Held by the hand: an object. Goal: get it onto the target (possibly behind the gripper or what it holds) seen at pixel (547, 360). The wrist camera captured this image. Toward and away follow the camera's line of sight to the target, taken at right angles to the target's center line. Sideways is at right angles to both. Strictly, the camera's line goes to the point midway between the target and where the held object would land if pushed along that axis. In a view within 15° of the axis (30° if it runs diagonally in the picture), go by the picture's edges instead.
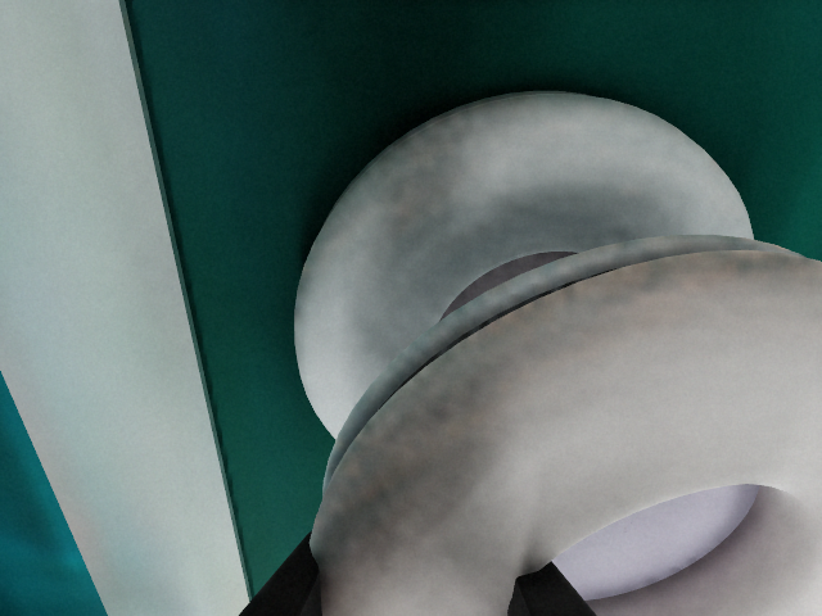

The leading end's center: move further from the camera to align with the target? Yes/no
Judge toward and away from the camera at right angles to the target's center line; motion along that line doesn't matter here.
yes
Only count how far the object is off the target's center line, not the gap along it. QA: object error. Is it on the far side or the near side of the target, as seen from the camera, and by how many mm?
Near side, 7.6 mm
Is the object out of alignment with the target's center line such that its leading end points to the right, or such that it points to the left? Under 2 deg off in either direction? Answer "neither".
neither
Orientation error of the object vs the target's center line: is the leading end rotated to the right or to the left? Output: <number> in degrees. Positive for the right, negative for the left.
1
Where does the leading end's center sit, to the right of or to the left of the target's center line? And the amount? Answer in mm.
0.1 mm left
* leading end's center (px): [599, 465]
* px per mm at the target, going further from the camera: 3.5
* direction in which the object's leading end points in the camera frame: [-0.19, -0.62, 0.77]
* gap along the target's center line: 32.3 mm
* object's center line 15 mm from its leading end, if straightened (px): [639, 544]
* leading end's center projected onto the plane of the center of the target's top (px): [534, 336]
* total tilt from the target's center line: 1 deg
